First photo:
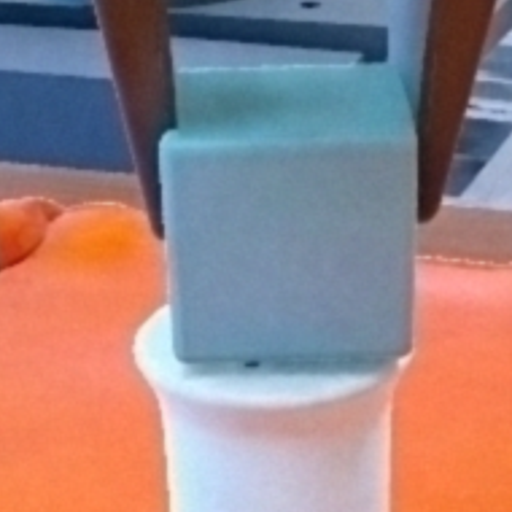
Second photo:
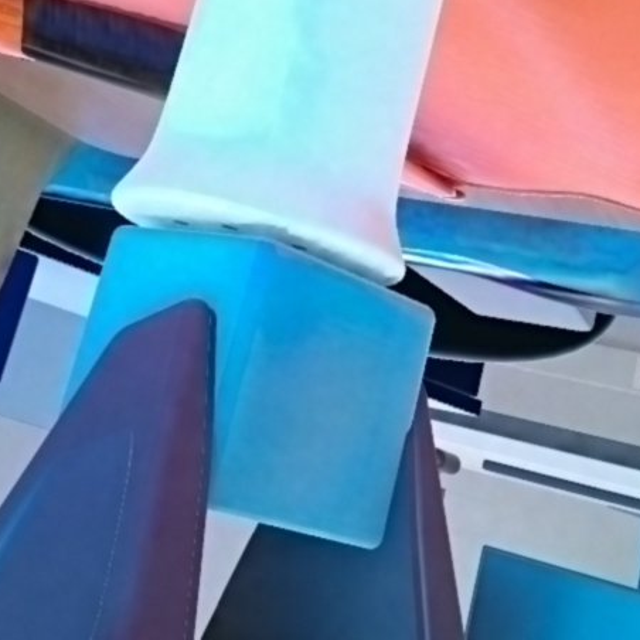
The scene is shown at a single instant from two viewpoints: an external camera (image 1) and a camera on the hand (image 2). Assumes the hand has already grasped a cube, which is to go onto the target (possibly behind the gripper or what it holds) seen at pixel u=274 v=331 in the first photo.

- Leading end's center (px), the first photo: (293, 316)
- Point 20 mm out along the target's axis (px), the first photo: (267, 144)
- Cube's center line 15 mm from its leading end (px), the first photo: (289, 177)
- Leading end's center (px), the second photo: (275, 264)
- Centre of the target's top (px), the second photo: (253, 247)
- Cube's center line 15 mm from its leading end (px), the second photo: (234, 418)
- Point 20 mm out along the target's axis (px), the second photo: (197, 453)
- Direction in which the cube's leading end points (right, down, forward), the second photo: [0.26, -0.93, 0.26]
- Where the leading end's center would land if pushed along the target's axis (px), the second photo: (278, 254)
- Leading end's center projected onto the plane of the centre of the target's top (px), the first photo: (293, 325)

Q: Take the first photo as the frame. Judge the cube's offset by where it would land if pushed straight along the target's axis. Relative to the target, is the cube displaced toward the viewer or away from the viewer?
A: Away from the viewer

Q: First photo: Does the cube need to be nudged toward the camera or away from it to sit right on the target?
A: Toward it

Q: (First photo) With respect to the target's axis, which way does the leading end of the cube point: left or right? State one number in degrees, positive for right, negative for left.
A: 0

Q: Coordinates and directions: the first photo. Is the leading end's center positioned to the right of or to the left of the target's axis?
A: Right

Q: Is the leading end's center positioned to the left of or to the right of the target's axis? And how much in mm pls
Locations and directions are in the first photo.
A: 2.0 mm right

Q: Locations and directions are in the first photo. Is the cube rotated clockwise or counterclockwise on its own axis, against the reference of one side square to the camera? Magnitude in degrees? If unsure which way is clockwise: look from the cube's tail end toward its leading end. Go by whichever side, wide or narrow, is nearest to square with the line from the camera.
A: 0°

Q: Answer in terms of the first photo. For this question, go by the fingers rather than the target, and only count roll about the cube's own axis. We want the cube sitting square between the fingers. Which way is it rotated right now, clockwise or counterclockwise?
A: Right now it's rotated clockwise, by 5°.

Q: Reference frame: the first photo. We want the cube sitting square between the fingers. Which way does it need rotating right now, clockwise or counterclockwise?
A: It needs rotating counterclockwise, by 5°.
